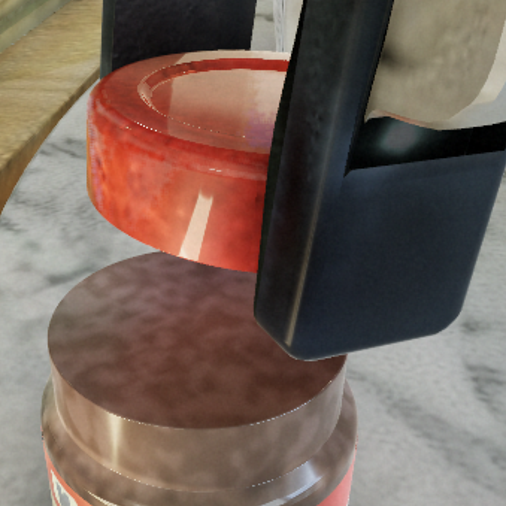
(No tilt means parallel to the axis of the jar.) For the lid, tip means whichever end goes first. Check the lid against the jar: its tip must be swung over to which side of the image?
Right

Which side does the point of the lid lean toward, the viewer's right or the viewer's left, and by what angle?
The viewer's left, 6°

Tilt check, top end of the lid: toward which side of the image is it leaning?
Right

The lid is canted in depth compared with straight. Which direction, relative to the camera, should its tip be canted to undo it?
Away from the camera

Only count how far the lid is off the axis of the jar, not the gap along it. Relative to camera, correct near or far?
Near

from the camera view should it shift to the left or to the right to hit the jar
to the left
